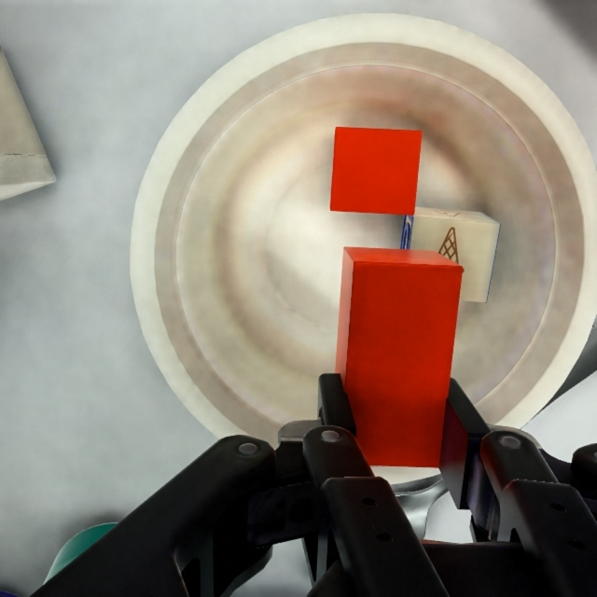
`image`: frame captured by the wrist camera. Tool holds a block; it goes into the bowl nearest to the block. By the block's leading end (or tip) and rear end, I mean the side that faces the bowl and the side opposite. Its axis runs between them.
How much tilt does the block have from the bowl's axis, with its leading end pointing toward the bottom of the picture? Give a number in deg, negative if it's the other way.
0.4

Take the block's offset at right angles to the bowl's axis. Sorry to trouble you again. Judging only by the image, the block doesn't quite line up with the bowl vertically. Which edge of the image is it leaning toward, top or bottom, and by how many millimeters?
Bottom, 20.2 mm

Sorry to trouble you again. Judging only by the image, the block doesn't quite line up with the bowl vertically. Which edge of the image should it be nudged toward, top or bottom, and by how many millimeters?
Top, 20.2 mm

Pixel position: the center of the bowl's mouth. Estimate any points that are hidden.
[370, 273]

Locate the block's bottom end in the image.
[381, 338]

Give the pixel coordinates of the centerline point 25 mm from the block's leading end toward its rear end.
[396, 364]

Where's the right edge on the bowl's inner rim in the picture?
[584, 272]

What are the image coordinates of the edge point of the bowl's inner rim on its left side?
[153, 274]

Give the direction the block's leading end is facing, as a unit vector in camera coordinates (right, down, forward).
[-0.02, -0.23, 0.97]

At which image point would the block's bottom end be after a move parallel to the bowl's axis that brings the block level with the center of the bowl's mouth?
[378, 333]
